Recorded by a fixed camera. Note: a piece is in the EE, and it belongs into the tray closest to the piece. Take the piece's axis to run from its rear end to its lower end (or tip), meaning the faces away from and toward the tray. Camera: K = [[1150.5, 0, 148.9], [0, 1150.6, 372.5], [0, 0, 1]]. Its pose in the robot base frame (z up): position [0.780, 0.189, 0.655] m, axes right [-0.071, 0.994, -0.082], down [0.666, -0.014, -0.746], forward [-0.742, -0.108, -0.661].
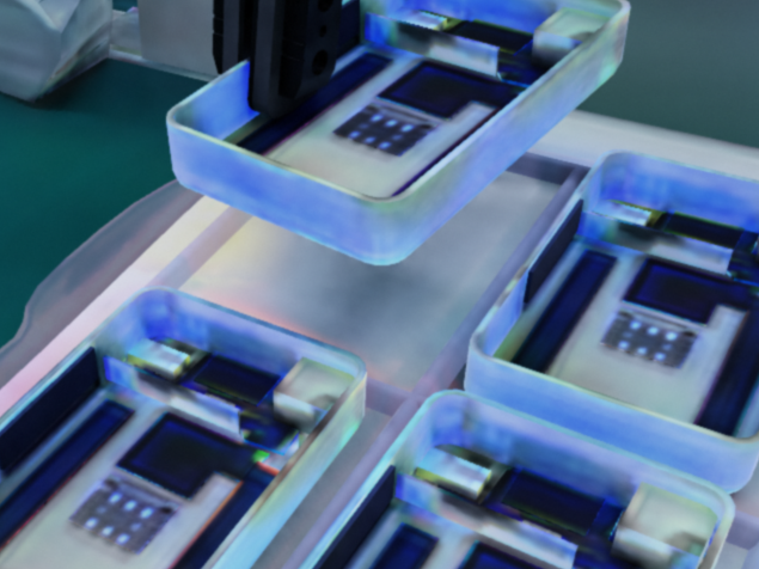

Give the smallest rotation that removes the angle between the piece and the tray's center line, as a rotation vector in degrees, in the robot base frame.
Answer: [-2, -1, 0]

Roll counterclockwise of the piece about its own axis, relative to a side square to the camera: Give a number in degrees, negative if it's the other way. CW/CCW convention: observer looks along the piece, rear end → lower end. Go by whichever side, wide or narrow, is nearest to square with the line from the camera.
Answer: -34

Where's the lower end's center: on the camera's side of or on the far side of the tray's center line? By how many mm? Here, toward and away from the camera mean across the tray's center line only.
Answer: Camera's side, 21.3 mm

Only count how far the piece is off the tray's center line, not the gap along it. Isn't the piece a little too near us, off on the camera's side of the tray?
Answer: Yes

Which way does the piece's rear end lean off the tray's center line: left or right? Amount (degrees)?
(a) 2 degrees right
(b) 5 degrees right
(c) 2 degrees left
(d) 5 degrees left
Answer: c

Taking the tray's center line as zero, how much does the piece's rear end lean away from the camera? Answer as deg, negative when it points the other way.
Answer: -2

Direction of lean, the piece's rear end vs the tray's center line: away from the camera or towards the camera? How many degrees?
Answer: Towards, 2 degrees

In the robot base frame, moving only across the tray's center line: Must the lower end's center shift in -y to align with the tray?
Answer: Yes

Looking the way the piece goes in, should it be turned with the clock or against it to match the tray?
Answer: Against it

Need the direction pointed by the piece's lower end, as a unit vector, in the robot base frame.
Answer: [-0.02, 0.04, -1.00]

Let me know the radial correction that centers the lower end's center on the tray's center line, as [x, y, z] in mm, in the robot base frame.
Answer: [-21.9, -3.9, 0.0]

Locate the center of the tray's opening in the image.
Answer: (371, 228)

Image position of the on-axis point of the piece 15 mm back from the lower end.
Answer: (402, 71)

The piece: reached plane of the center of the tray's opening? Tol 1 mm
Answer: No

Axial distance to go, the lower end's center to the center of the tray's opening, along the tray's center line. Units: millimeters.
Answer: 47.2 mm

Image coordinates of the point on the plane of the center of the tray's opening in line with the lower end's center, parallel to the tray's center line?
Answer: (390, 272)

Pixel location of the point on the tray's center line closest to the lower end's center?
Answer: (379, 84)

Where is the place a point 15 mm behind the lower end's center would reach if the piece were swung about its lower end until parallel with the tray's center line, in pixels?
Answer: (404, 71)
